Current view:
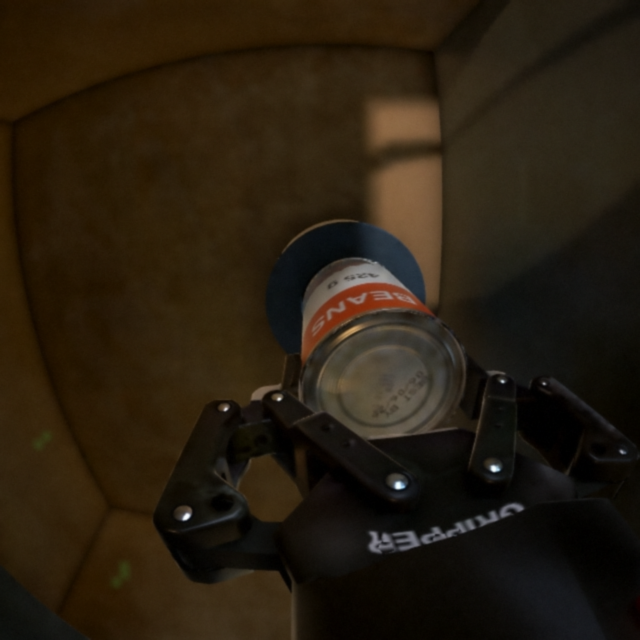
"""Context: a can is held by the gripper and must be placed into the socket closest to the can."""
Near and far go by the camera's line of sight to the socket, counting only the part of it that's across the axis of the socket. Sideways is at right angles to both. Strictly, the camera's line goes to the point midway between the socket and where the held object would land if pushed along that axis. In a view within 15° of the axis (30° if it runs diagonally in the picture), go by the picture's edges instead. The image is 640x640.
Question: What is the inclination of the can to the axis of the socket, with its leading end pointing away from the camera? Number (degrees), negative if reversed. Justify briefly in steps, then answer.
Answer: If it were straight, the can would be seen about 19° from end-on
It's seen about 20° from end-on
Its back end leans 20 - 19 = 1° farther from the camera, so its leading end points closer to the camera
Answer: -1

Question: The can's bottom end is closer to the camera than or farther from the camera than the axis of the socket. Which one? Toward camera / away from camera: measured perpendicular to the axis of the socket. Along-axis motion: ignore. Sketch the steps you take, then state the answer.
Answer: Leading end at (354, 308), socket at (347, 304)
Gap along the axis ≈ 27.7 mm
Pushed straight in, it lands at (349, 298)
Its miss has a component of 4.9 px closer to the camera
Scale that way ≈ 1.18 px/mm
Offset = 4.9 / 1.18 = 4.2 mm
Answer: Closer

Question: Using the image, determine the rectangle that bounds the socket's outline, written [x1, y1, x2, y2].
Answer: [301, 258, 393, 347]

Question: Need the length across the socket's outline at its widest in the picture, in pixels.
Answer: 93 px

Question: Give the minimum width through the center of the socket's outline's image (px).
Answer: 88 px

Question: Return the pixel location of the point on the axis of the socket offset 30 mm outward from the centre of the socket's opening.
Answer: (352, 316)

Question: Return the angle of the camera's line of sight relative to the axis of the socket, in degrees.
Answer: 18°

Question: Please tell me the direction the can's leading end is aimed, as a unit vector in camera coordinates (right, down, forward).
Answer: [-0.03, -0.35, 0.94]
